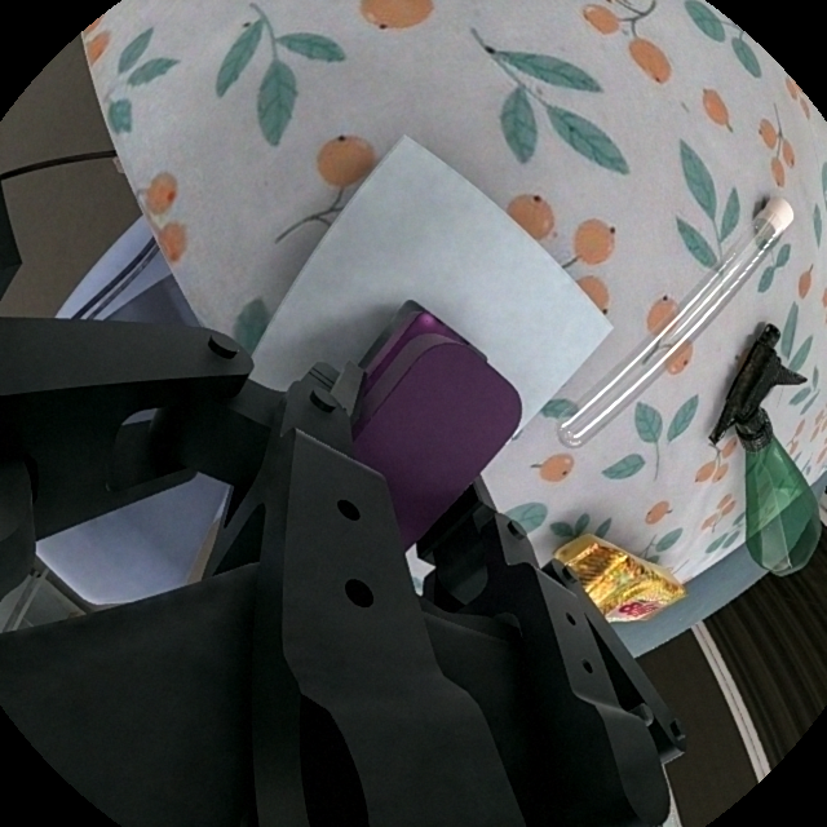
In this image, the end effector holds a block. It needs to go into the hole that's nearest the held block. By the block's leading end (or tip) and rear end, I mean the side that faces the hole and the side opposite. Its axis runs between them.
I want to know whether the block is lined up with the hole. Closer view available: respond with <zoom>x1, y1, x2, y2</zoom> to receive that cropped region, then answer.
<zoom>190, 330, 570, 710</zoom>
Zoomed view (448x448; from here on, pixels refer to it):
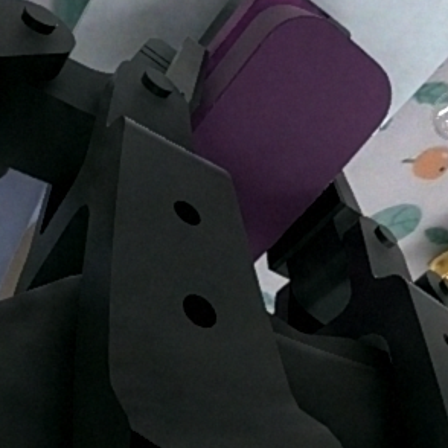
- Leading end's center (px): [237, 103]
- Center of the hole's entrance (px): [237, 85]
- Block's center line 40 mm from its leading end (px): [253, 170]
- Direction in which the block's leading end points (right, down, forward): [-0.13, -0.31, 0.94]
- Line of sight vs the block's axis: 19 degrees
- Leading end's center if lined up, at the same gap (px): [238, 101]
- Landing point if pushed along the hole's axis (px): [237, 87]
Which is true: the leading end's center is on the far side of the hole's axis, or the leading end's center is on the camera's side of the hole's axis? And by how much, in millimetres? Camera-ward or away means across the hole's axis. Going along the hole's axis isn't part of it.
Far side, 0.5 mm
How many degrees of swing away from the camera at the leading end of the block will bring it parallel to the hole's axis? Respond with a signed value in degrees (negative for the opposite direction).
-11
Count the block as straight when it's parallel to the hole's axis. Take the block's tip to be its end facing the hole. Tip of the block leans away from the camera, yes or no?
Yes
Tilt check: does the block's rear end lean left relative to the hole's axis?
No
